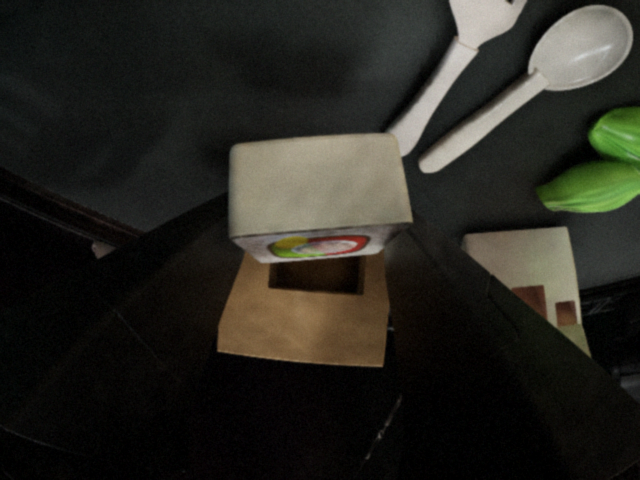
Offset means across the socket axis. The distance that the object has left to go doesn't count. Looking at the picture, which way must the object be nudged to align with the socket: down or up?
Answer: Down

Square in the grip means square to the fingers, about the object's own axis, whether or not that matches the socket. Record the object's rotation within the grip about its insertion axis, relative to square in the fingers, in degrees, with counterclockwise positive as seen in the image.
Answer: +10°

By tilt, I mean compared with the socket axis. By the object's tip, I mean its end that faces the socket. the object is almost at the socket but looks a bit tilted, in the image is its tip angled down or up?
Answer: its tip is angled down.

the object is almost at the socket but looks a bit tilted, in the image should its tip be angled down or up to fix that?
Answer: its tip should be angled up.

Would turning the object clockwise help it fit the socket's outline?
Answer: Yes.

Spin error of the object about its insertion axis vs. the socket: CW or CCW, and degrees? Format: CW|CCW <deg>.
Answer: CCW 9

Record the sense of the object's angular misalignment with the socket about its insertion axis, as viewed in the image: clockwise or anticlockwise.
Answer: anticlockwise
